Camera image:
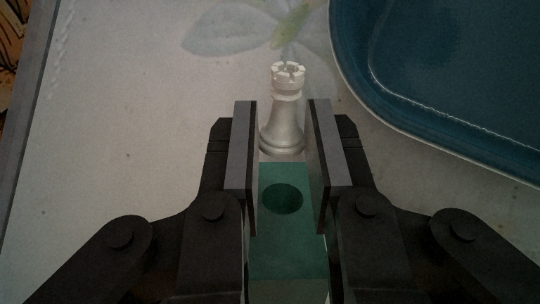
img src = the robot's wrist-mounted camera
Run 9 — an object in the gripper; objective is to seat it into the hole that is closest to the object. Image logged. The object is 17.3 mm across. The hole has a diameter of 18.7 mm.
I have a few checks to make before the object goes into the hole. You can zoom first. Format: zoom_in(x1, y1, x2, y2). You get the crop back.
zoom_in(160, 0, 420, 260)
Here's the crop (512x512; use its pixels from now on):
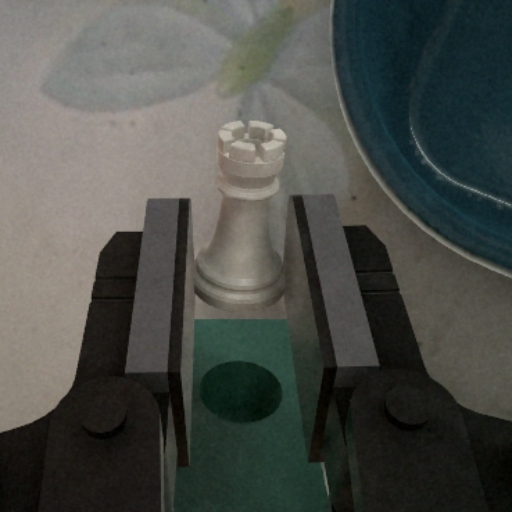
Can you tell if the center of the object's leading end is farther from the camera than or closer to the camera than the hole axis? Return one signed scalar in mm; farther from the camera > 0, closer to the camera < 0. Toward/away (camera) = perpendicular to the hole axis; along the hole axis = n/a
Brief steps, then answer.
Leading end at (237, 284), hole at (240, 390)
Gap along the axis ≈ 34.9 mm
Pushed straight in, it lands at (226, 413)
Its miss has a component of 24.9 px closer to the camera
Scale that way ≈ 3.4 px/mm
Offset = 24.9 / 3.4 = 7.3 mm
Answer: -7.3
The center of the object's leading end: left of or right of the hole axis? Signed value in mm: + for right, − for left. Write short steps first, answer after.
Leading end at (237, 284), hole at (240, 390)
Gap along the axis ≈ 34.9 mm
Pushed straight in, it lands at (226, 413)
Its miss has a component of 11.9 px left
Scale that way ≈ 4.56 px/mm
Offset = 11.9 / 4.56 = 2.6 mm
Answer: -2.6
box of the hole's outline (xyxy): [199, 361, 282, 422]
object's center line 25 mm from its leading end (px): (250, 157)
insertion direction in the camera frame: [-0.05, 0.78, 0.62]
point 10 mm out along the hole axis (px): (244, 357)
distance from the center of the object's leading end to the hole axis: 7.8 mm
